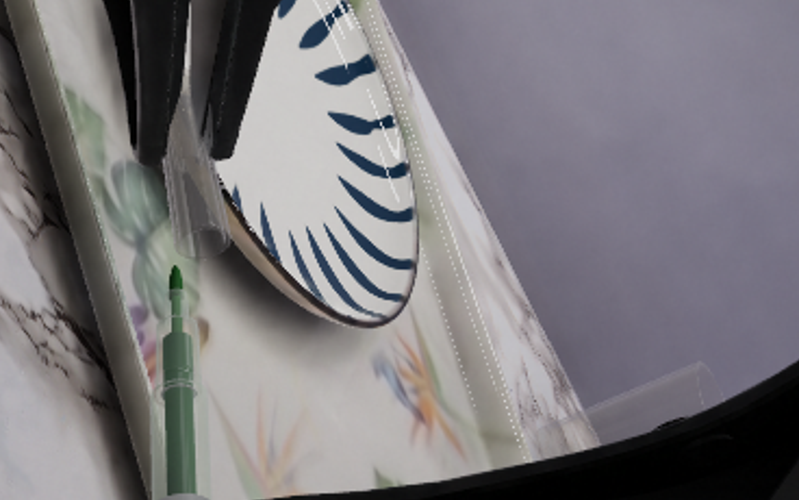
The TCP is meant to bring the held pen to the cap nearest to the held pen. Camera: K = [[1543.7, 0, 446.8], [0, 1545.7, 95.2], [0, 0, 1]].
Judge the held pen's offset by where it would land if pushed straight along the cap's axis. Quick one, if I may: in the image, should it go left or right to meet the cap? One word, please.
right
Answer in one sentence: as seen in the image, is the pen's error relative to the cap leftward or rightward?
Its error is leftward.
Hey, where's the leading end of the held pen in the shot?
(175, 265)
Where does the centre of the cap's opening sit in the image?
(203, 243)
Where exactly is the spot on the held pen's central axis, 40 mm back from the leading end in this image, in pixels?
(180, 461)
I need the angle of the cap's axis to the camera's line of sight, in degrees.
54.7°
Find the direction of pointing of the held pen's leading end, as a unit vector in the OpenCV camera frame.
[-0.14, -0.75, 0.65]
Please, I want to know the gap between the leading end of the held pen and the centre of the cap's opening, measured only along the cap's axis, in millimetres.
3.6 mm
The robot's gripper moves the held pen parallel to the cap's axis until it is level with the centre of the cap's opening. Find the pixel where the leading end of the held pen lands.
(172, 249)
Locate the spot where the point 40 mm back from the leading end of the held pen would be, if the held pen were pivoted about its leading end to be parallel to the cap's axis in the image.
(205, 460)
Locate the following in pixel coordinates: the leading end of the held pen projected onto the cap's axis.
(205, 258)
